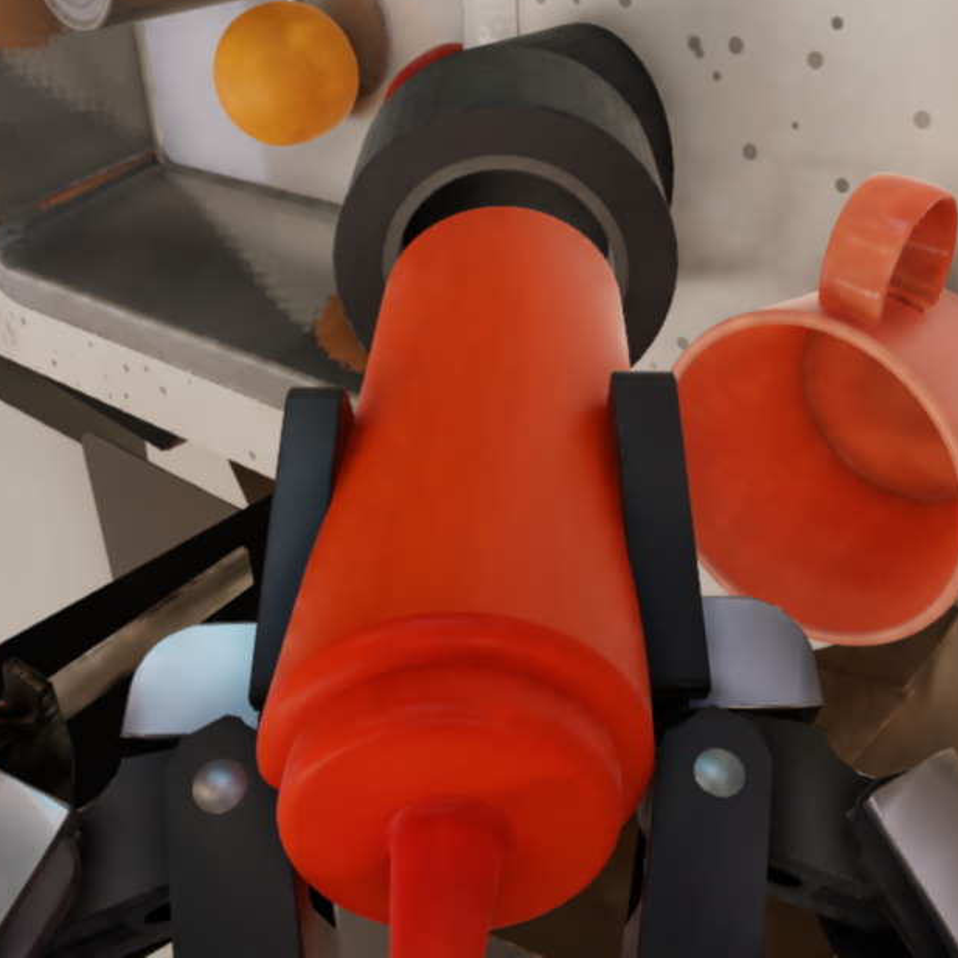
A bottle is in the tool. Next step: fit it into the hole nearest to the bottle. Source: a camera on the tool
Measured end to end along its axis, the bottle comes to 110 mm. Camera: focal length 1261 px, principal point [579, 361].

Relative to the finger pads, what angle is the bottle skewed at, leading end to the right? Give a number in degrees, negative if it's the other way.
-1.6
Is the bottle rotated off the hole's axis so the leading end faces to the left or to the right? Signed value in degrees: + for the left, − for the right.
1.7
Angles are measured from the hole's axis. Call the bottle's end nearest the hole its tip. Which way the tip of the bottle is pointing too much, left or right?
It points too much to the left.
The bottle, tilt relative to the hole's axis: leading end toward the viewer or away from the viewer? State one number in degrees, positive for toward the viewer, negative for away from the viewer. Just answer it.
3.7
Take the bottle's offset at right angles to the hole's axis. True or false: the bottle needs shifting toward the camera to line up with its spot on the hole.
False
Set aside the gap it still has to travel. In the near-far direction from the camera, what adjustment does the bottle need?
Move it farther from the camera.
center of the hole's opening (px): [506, 271]
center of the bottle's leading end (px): [503, 307]
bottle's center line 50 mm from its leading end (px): [512, 528]
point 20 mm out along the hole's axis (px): [505, 325]
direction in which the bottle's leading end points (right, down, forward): [-0.07, -0.53, 0.84]
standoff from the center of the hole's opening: 26.1 mm
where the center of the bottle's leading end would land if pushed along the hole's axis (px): [504, 238]
